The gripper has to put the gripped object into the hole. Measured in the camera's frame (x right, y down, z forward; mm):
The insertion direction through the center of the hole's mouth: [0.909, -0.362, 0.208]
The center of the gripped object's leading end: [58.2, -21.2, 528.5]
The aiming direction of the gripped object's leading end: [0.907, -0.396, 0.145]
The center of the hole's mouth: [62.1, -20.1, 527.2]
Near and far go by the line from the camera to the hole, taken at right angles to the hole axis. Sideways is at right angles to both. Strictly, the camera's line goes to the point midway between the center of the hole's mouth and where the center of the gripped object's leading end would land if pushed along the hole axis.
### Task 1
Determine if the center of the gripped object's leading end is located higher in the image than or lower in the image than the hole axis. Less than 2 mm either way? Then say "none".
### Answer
Higher
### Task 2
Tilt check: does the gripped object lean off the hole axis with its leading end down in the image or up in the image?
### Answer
Up
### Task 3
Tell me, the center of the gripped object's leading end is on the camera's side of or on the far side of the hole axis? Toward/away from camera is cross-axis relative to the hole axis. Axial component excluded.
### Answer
Far side
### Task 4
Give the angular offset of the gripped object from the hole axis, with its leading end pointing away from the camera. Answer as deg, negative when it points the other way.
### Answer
-3.7
